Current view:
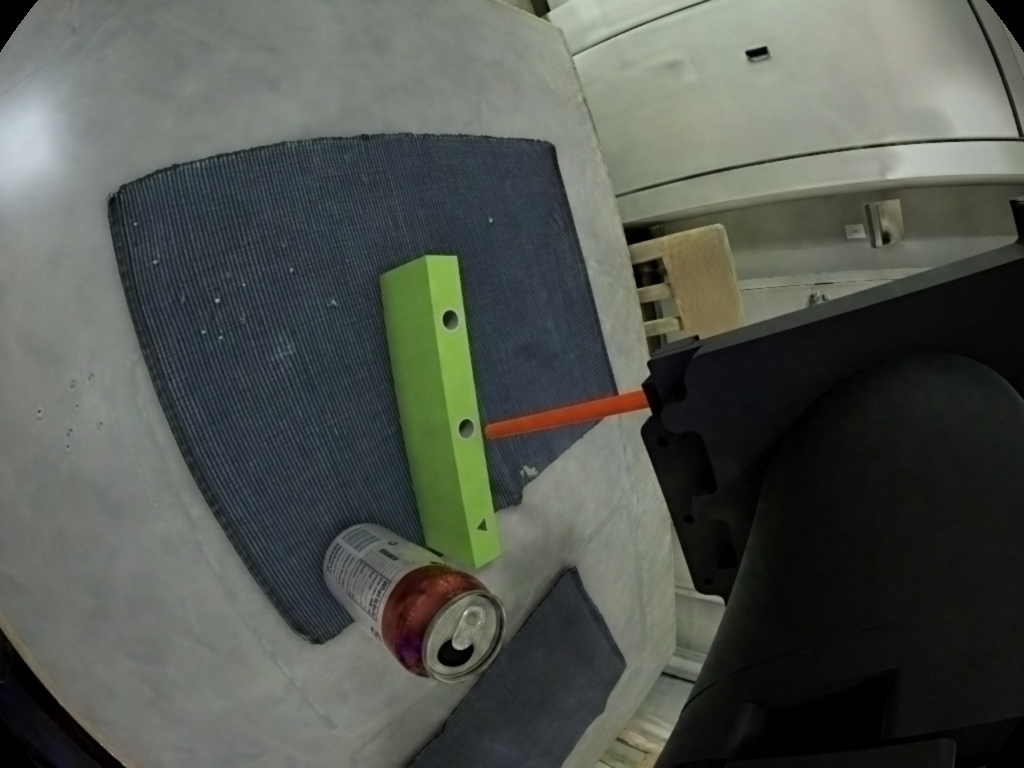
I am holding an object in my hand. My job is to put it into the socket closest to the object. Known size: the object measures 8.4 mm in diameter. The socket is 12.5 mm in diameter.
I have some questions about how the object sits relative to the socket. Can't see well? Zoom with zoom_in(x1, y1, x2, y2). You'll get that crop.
zoom_in(440, 370, 540, 470)
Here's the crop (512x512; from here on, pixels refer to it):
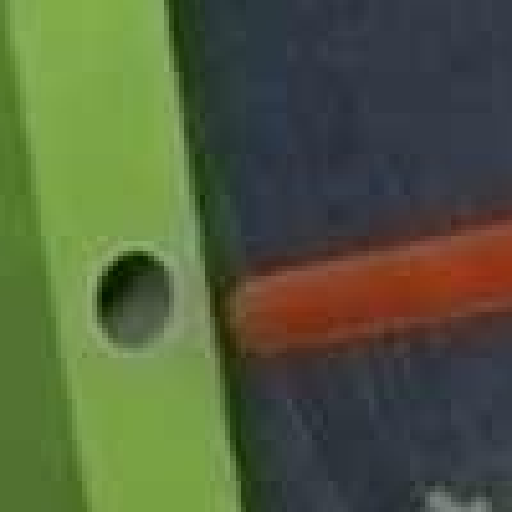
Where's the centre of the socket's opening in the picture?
(135, 301)
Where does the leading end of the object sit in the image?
(255, 316)
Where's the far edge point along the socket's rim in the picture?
(173, 305)
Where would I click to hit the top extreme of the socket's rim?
(141, 251)
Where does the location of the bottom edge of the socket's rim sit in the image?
(129, 351)
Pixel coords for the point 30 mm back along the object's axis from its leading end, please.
(432, 280)
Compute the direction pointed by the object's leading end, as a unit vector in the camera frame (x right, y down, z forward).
[-0.68, 0.21, 0.71]
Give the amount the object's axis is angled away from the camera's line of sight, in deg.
41 degrees
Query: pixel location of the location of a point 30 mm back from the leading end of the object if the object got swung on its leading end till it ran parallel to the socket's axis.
(443, 337)
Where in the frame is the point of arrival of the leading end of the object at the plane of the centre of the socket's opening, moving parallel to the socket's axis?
(146, 303)
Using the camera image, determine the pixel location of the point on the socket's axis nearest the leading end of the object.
(243, 314)
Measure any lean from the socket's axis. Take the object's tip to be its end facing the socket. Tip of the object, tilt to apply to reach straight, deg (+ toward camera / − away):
4°
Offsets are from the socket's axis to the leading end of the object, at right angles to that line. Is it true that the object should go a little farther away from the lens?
No
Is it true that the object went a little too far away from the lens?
Yes
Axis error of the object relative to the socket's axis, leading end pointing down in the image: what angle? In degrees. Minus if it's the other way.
12
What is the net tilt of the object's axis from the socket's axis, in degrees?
12 degrees
